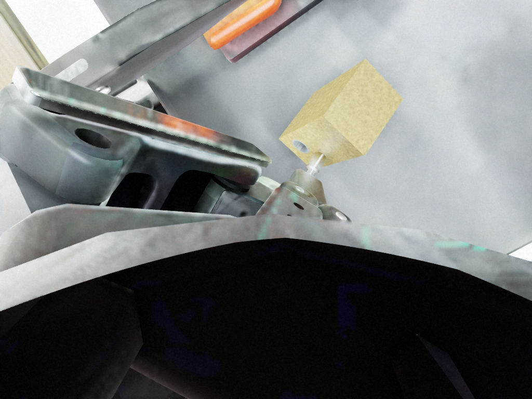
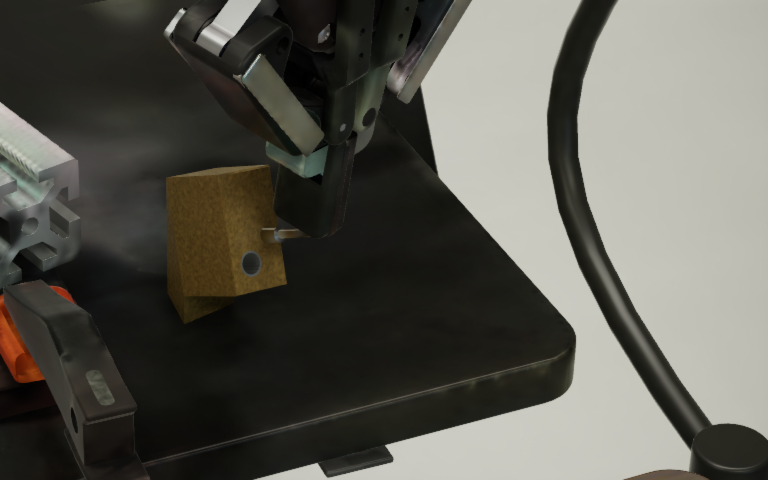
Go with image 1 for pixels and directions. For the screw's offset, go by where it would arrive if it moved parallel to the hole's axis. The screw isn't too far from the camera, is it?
No, it isn't.

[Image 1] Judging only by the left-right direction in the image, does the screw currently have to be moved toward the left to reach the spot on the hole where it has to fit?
Yes

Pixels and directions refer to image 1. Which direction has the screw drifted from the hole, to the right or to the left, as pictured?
It has drifted to the right.

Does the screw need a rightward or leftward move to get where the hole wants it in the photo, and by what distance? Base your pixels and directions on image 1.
Leftward, 9.1 mm
